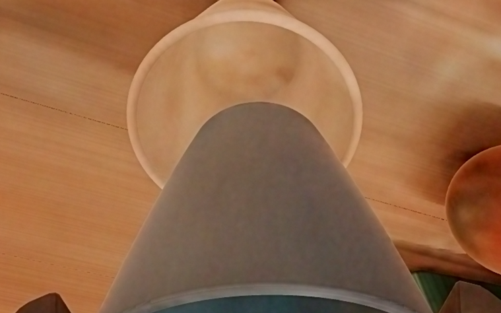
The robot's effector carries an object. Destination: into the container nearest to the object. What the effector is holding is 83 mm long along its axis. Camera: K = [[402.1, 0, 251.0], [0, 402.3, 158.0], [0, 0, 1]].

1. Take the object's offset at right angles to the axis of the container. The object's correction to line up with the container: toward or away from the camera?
Toward
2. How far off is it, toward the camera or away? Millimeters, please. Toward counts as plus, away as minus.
-6.1 mm
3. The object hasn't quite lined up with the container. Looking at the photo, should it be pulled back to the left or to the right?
It should be pulled back to the left.
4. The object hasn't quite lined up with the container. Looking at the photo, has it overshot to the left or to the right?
It has overshot to the right.
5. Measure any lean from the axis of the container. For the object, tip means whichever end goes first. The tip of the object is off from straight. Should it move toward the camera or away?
away
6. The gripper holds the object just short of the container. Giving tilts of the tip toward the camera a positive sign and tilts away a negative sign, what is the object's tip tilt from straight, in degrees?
+6°
